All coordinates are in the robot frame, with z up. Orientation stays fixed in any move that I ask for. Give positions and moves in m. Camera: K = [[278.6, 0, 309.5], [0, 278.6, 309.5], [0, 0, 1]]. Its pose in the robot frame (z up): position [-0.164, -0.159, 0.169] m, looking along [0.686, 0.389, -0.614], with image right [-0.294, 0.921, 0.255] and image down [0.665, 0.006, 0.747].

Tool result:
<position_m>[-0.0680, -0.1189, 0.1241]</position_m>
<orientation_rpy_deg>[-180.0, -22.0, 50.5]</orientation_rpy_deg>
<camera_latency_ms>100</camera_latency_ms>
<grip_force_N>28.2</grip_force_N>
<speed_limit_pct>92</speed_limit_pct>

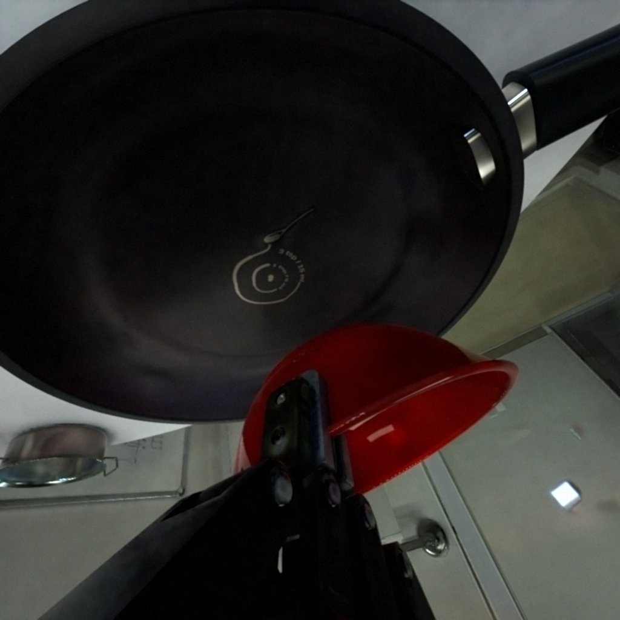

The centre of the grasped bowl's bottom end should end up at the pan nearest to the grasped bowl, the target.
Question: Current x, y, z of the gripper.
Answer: [-0.0680, -0.1189, 0.1241]
